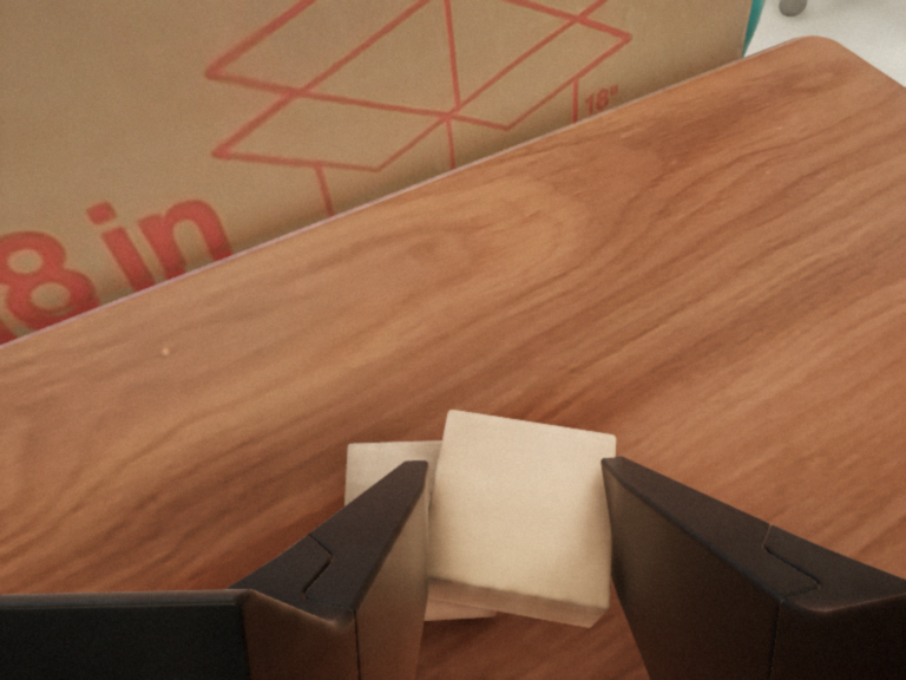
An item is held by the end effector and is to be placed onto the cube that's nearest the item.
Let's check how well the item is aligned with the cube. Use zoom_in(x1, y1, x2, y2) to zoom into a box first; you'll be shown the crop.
zoom_in(250, 120, 810, 680)
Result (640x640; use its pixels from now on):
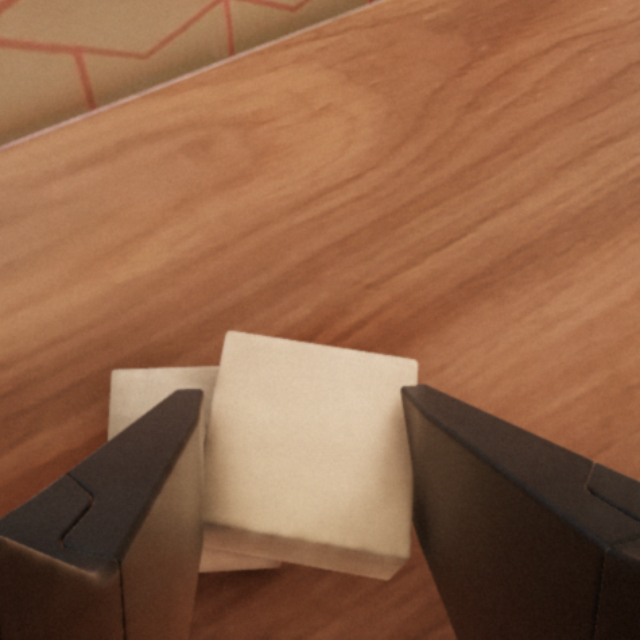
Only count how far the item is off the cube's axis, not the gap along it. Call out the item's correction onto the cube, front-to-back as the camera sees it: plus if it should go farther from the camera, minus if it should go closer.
+4 mm
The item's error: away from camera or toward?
Toward the camera.
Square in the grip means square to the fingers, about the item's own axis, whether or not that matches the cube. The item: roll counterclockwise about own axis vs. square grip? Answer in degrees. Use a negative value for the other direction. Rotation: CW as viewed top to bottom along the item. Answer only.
-11
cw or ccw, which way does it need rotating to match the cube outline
ccw
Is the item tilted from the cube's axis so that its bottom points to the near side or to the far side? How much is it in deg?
Near side, 1°
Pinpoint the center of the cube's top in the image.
(193, 446)
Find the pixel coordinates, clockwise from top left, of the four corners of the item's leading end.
(227, 371), (400, 399), (390, 582), (193, 545)
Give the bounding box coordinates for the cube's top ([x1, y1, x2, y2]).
[100, 361, 286, 543]
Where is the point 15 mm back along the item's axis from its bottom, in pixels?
(309, 435)
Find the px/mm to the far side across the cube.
6.0
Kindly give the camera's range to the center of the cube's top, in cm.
12.4 cm
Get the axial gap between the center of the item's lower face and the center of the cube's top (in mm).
4 mm
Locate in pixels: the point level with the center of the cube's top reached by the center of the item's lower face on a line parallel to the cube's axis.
(300, 475)
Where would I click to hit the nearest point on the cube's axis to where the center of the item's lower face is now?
(191, 439)
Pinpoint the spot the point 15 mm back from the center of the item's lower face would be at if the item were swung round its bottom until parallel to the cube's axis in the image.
(309, 437)
